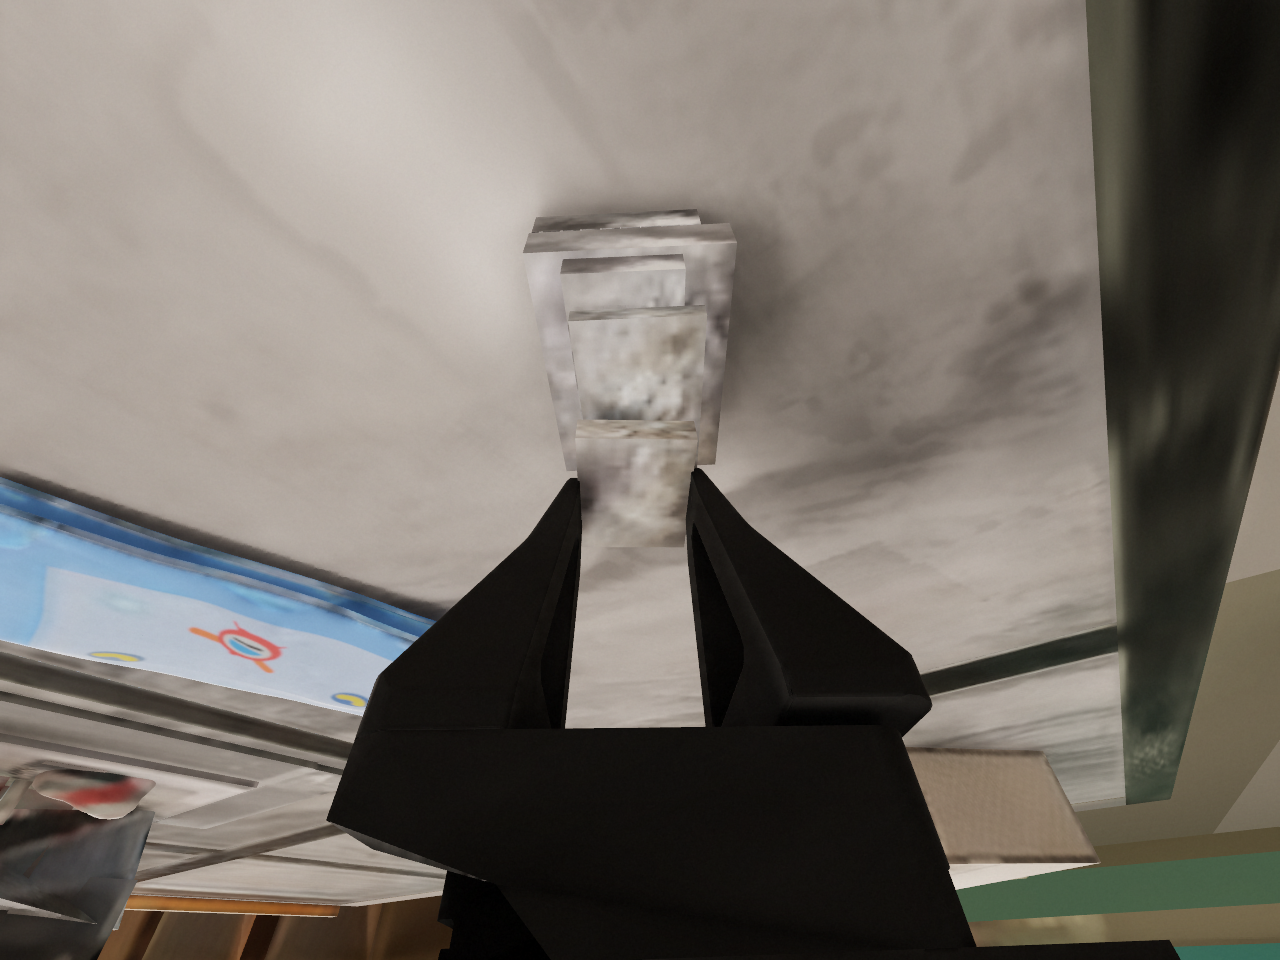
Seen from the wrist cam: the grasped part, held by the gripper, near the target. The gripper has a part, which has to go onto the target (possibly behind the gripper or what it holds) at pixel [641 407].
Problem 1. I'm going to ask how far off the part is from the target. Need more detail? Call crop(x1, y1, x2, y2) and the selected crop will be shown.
crop(460, 170, 880, 590)
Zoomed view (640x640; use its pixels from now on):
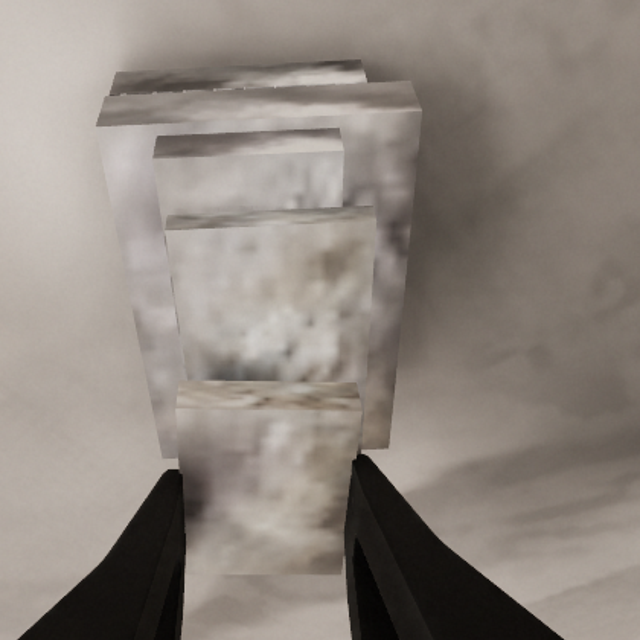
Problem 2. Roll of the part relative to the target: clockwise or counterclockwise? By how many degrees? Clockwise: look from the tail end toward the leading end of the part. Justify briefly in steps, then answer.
Across its leading end, its midline runs from (183, 468) to (346, 470)
Matched to the target, that would run from (184, 473) to (346, 465)
So it's rolled about 4° clockwise
Final answer: 4 degrees clockwise
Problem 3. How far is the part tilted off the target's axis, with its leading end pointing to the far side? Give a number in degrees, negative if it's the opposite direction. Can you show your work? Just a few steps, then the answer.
If it were straight, the part would be seen about 46° from end-on
It's seen about 39° from end-on
Its tail end leans 46 - 39 = 7° to the near side, so its leading end points to the far side
Final answer: 7
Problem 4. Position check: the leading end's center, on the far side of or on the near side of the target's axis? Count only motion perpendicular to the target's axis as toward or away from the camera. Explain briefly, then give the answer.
Leading end at (265, 469), target at (276, 361)
Gap along the axis ≈ 9.5 mm
Pushed straight on, it lands at (264, 433)
Its miss has a component of 71.6 px to the far side
Scale that way ≈ 4.1 px/mm
Offset = 71.6 / 4.1 = 17.5 mm
Final answer: far side
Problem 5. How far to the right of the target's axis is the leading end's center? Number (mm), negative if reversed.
-2.7
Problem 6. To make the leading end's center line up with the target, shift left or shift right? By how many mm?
2.7 mm right
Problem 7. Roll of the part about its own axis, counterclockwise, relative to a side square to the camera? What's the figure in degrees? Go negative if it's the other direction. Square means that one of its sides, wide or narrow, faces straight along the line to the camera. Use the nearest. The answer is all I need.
-3
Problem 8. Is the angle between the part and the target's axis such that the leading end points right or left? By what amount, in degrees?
0 degrees
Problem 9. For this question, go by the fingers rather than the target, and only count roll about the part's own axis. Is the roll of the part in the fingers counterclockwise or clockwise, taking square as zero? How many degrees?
0 degrees
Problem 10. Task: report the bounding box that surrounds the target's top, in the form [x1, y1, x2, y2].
[163, 219, 377, 468]
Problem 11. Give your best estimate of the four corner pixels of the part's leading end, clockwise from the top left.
(179, 380), (356, 382), (337, 544), (187, 543)
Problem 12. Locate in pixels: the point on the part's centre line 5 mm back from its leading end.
(265, 486)
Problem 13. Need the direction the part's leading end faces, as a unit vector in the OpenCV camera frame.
[-0.03, -0.63, 0.78]
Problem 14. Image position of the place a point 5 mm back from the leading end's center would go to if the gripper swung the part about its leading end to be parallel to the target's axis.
(265, 489)
